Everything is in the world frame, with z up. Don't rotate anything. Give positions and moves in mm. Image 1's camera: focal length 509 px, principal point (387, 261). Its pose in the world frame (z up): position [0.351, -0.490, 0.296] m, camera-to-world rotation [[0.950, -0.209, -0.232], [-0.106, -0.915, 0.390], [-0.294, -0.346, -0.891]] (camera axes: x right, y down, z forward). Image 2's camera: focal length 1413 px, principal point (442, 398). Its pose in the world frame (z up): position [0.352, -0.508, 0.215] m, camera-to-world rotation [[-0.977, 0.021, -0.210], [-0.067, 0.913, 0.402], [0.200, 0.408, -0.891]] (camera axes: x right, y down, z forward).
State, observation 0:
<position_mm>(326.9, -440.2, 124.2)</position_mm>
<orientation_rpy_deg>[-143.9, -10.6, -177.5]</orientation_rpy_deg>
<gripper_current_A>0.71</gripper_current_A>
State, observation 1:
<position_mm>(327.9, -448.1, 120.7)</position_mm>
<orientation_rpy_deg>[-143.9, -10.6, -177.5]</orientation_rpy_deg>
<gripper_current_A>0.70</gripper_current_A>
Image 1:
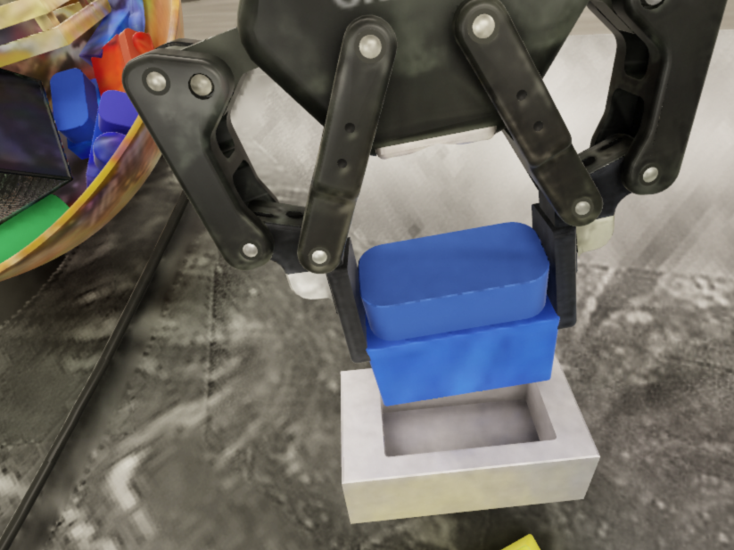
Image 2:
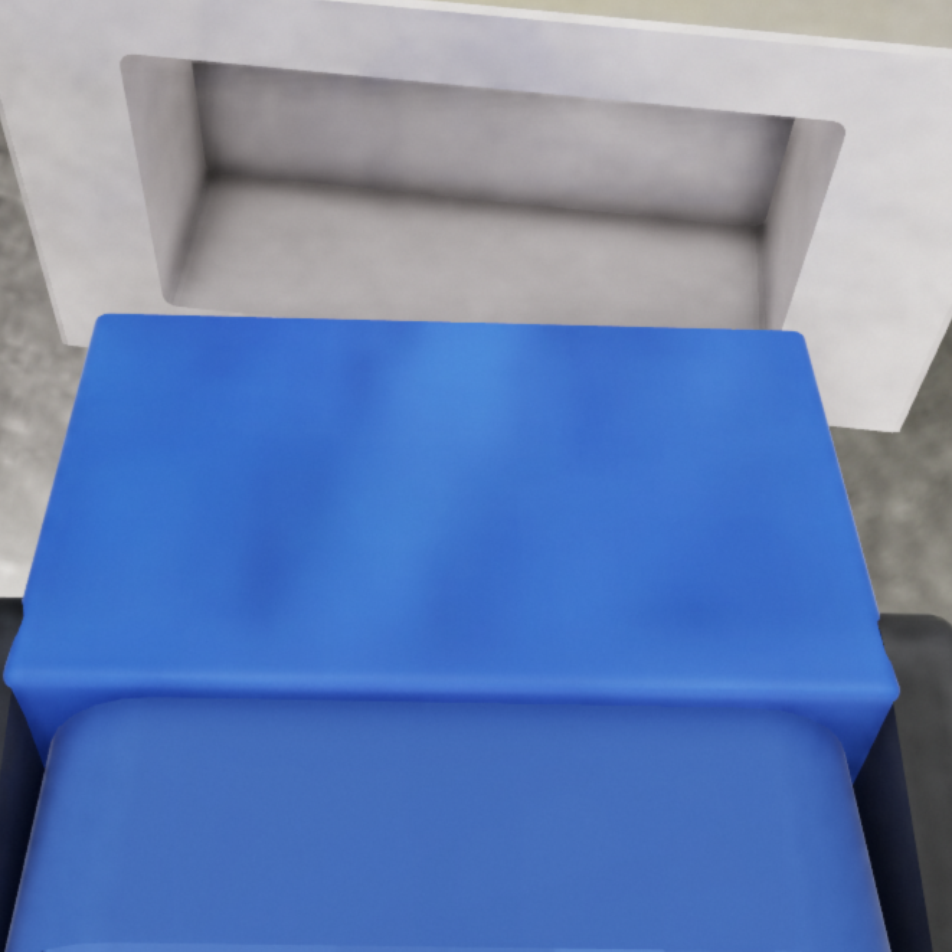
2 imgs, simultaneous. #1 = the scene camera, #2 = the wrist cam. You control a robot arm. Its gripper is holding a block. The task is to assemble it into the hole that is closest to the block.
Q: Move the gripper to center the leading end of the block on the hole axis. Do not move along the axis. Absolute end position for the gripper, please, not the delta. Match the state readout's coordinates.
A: (329.3, -457.9, 125.6)
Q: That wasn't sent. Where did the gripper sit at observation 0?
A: (326.9, -440.2, 124.2)
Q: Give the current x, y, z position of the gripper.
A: (327.9, -448.1, 120.7)
